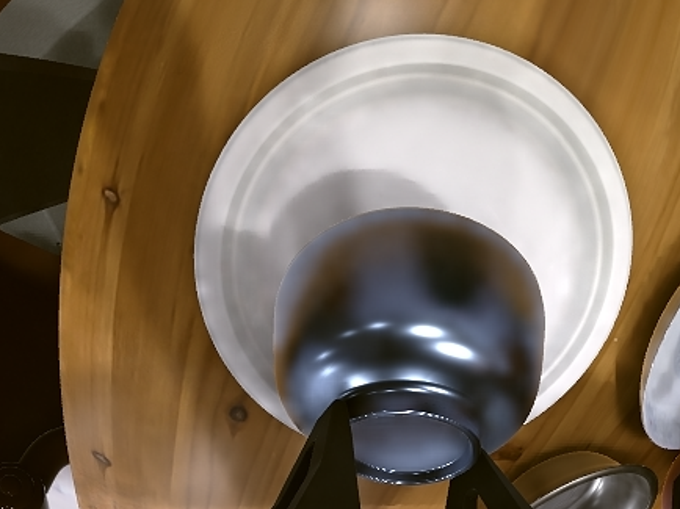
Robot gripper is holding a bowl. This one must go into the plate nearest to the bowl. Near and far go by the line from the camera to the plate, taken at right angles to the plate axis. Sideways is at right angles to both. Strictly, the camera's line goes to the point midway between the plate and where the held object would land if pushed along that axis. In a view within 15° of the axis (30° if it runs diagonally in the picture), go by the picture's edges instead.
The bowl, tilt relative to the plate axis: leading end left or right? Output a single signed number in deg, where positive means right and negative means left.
15
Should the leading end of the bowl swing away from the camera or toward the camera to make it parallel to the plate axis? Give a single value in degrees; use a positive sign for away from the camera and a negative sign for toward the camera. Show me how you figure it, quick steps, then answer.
Leading end at (409, 328)
50 mm back along its center line: (404, 429)
If it were straight, that would be at (431, 399)
The difference has a component of 23.7 px away from the camera
At about 2.35 px/mm, that's 23.7 / 2.35 = 10.1 mm
Its tail end leans asin(10.1 / 50) = 12° that way, so its leading end points toward the camera
Answer: 12
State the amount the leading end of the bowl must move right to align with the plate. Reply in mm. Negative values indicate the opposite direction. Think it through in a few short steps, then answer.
Leading end at (409, 328), plate at (435, 283)
Gap along the axis ≈ 27.9 mm
Pushed straight in, it lands at (401, 303)
Its miss has a component of 38.9 px left
Scale that way ≈ 2.07 px/mm
Offset = 38.9 / 2.07 = 18.8 mm
Answer: 18.8
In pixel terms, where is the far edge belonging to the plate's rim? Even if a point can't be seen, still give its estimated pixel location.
(492, 427)
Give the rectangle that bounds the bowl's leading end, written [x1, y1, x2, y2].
[278, 205, 542, 407]
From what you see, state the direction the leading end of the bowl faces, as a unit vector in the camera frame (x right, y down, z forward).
[0.07, -0.61, 0.79]
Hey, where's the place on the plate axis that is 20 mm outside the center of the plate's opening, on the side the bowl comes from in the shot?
(444, 299)
